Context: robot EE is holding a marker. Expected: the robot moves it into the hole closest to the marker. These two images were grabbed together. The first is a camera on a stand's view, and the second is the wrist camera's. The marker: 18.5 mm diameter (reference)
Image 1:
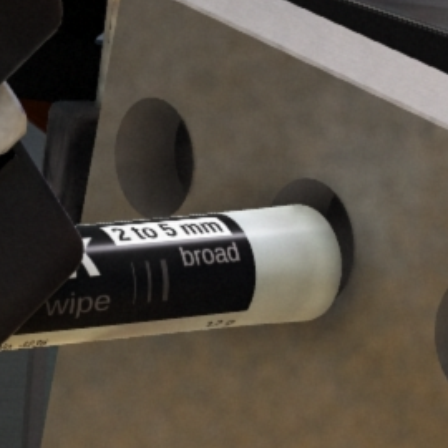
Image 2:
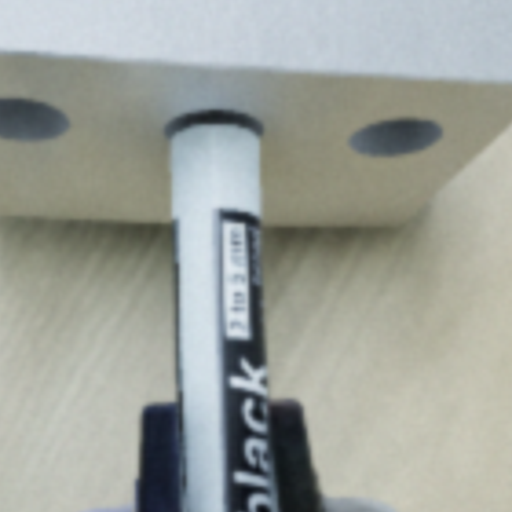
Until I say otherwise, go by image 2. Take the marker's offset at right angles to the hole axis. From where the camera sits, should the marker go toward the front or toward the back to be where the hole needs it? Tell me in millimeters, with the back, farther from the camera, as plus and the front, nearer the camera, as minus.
-3.0 mm
